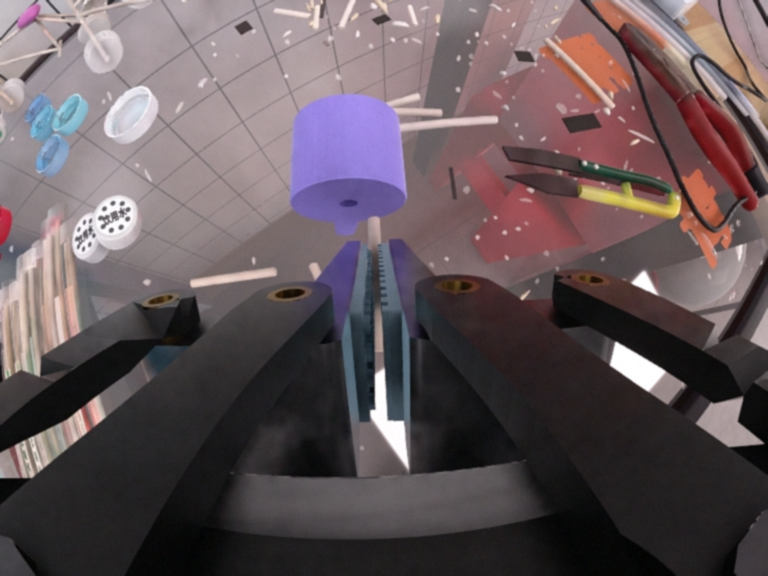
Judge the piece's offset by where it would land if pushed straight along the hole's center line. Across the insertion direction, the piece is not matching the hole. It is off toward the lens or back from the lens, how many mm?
Toward the lens, 3.4 mm.
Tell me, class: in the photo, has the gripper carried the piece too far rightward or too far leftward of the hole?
It has carried it too far rightward.
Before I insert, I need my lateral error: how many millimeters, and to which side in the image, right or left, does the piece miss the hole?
8.7 mm, right
